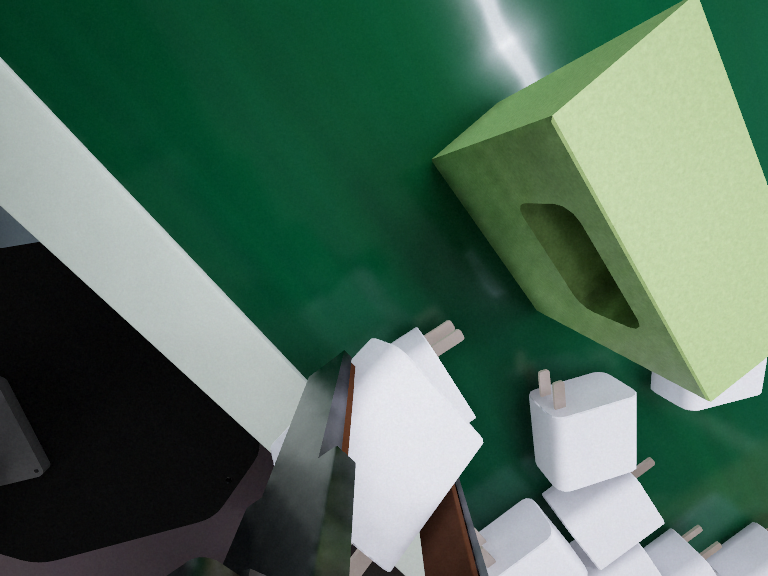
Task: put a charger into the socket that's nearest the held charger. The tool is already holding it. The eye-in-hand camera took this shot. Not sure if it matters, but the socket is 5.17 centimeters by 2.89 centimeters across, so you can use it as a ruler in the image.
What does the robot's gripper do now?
Swing the charger's back end 10° toward the top of the picture and 17° further from the camera, pivoting on its leading end. Shift the charger 8 mm nearer to the camera. Then slide it straight in.
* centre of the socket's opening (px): [576, 265]
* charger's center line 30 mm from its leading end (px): [370, 456]
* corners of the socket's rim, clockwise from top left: [514, 202], [569, 204], [646, 334], [581, 307]
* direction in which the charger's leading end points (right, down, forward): [0.67, -0.68, 0.29]
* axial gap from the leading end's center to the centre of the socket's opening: 66 mm
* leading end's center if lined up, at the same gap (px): [425, 390]
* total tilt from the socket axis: 20°
